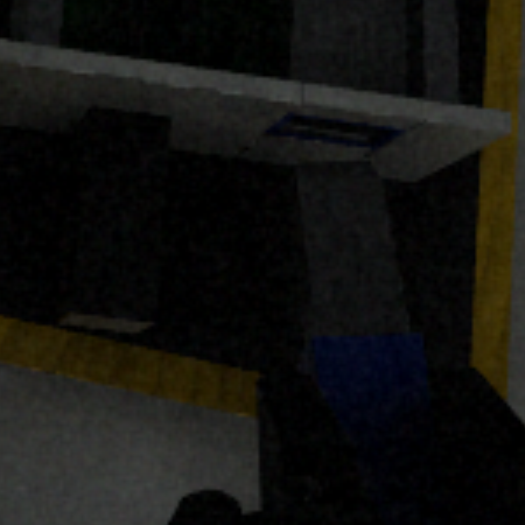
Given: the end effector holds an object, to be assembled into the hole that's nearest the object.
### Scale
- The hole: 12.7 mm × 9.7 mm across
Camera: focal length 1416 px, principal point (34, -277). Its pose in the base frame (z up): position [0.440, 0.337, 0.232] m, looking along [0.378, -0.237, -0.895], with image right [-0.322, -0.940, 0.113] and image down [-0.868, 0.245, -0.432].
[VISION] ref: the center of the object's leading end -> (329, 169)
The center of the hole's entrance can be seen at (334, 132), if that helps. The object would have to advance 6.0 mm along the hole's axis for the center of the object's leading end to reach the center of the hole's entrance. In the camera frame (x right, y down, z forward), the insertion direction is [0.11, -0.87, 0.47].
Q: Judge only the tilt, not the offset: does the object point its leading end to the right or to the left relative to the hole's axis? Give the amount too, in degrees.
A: 9 degrees left
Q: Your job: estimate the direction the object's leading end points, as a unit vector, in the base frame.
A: [0.93, -0.31, -0.19]
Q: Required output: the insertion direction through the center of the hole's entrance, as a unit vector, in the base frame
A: [0.90, -0.43, -0.04]
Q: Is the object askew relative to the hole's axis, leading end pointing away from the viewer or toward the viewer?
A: Away
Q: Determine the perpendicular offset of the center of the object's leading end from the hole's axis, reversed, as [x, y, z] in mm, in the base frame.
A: [-0.8, -1.4, -2.9]
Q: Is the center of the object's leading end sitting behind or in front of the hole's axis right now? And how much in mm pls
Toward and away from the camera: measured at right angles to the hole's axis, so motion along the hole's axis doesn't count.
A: 3.3 mm in front
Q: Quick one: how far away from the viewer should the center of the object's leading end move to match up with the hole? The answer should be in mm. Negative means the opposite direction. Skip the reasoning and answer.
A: 3.3
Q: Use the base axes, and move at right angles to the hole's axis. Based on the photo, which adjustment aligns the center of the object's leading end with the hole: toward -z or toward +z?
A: -z
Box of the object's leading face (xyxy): [286, 158, 374, 180]
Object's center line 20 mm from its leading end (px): (353, 320)
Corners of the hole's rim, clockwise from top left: (278, 133), (298, 117), (392, 130), (368, 145)
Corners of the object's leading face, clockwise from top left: (295, 160), (374, 158), (363, 177), (286, 180)
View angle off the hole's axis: 77 degrees
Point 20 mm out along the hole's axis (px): (333, 280)
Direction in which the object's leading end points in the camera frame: [-0.03, -0.80, 0.59]
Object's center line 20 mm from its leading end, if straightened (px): (328, 323)
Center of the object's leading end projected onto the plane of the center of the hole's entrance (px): (330, 126)
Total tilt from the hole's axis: 11 degrees
